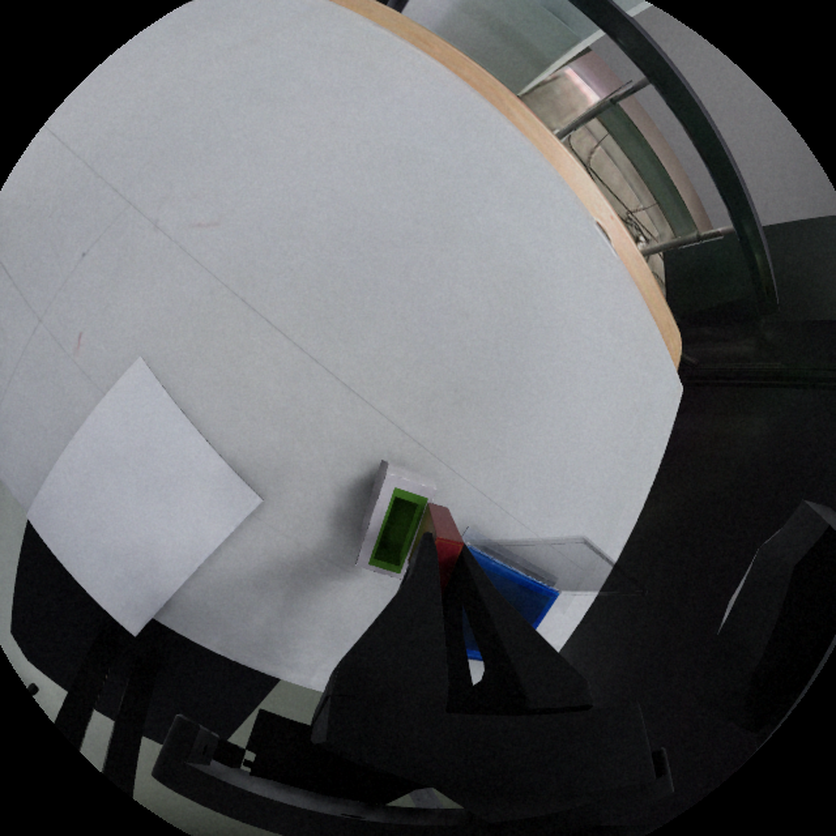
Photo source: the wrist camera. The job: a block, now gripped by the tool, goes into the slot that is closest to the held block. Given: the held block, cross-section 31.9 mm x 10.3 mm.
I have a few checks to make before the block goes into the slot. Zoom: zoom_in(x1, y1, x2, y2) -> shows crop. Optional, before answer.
zoom_in(350, 400, 550, 600)
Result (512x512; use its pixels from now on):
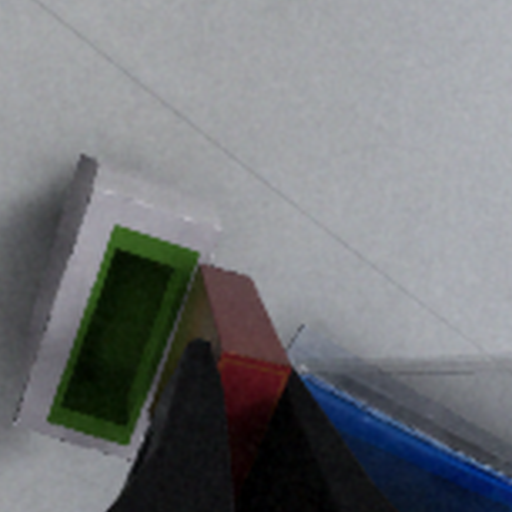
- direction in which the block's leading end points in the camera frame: [-0.05, -0.04, 1.00]
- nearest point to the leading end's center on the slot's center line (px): (120, 350)

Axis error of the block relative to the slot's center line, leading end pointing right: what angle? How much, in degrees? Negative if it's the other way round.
-0.6
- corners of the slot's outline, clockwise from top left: (115, 247), (185, 270), (126, 427), (60, 406)
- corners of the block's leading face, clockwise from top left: (198, 260), (250, 274), (198, 421), (148, 408)
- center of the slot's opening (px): (121, 341)
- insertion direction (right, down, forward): [-0.04, -0.02, 1.00]
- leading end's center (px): (198, 343)
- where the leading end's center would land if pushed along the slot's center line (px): (196, 335)
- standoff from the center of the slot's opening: 4.7 mm

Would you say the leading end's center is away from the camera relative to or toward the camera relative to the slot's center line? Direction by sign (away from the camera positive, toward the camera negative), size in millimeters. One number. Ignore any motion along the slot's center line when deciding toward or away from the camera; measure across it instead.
-0.4
